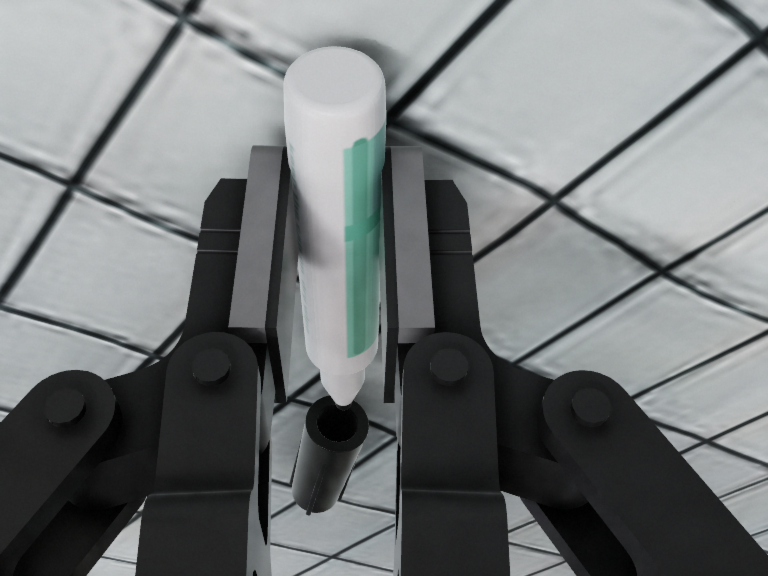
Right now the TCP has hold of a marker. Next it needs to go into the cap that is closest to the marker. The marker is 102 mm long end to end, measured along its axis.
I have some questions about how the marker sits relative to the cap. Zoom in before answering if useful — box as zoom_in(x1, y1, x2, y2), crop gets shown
zoom_in(260, 330, 410, 480)
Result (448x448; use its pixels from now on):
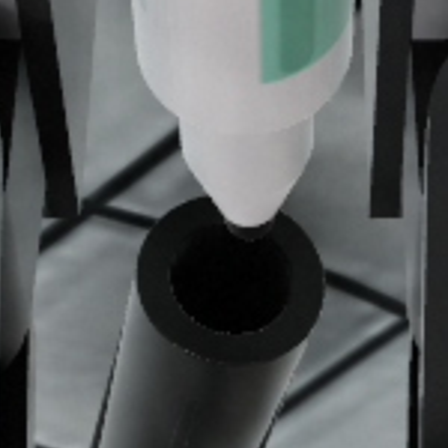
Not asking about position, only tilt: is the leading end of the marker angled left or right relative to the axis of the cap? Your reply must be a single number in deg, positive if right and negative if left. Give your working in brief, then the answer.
Leading end at (249, 218)
20 mm back along its center line: (246, 93)
If it were straight, that would be at (292, 88)
The difference has a component of 41.9 px left
At about 13.58 px/mm, that's 41.9 / 13.58 = 3.1 mm
Its tail end leans asin(3.1 / 20) = 9° that way, so its leading end points right
Answer: 9
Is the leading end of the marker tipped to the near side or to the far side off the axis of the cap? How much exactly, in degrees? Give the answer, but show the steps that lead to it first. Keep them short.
Leading end at (249, 218)
20 mm back along its center line: (246, 93)
If it were straight, that would be at (292, 88)
The difference has a component of 17.0 px to the near side
At about 11.48 px/mm, that's 17.0 / 11.48 = 1.5 mm
Its tail end leans asin(1.5 / 20) = 4° that way, so its leading end points to the far side
Answer: far side, 4°
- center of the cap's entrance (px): (231, 276)
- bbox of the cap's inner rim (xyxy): [170, 221, 292, 333]
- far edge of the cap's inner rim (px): (248, 224)
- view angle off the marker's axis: 27°
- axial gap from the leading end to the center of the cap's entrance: 9.9 mm
